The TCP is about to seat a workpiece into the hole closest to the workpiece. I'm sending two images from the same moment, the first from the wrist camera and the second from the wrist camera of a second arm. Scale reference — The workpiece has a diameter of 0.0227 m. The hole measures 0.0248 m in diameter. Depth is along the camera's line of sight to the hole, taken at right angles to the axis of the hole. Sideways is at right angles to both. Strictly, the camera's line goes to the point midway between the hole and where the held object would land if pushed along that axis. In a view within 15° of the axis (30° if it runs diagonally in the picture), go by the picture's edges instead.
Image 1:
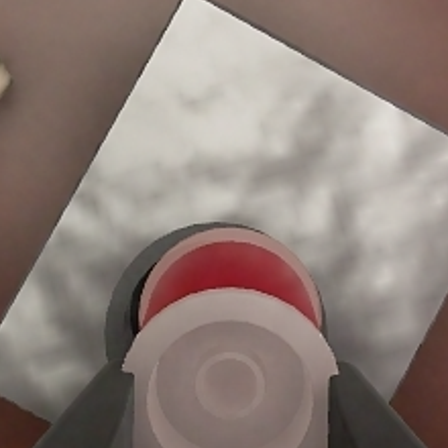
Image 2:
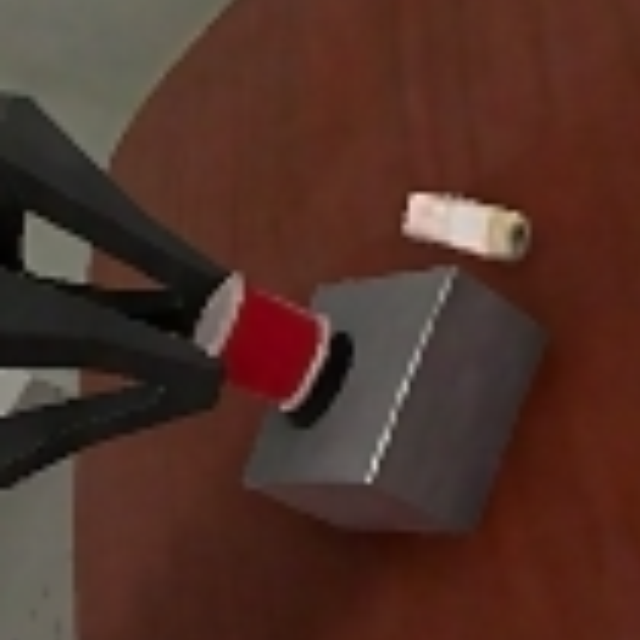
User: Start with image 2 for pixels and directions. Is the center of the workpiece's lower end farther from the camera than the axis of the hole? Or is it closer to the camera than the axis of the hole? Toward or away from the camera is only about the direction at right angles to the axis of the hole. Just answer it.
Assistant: Closer
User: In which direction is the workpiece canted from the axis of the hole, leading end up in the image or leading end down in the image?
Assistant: Up
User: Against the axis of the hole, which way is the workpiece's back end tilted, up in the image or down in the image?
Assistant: Down
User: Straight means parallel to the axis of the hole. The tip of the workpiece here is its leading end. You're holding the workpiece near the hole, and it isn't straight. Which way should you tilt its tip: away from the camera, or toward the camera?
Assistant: away
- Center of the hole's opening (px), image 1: (216, 334)
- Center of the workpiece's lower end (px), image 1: (230, 314)
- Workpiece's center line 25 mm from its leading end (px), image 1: (229, 392)
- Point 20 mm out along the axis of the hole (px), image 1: (219, 367)
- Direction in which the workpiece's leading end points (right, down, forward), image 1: [0.01, -0.10, 1.00]
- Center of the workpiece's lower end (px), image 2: (305, 364)
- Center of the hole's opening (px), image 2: (319, 380)
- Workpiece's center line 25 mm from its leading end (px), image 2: (220, 327)
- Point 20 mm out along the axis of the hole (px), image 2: (260, 347)
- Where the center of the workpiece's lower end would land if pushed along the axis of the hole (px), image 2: (329, 377)
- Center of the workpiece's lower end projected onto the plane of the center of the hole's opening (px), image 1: (228, 304)
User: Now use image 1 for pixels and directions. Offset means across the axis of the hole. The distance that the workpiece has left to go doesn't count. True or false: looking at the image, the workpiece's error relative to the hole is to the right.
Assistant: True
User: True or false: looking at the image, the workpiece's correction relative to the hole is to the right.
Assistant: False
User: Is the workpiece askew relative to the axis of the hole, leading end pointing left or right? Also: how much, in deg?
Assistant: Right, 2.0°
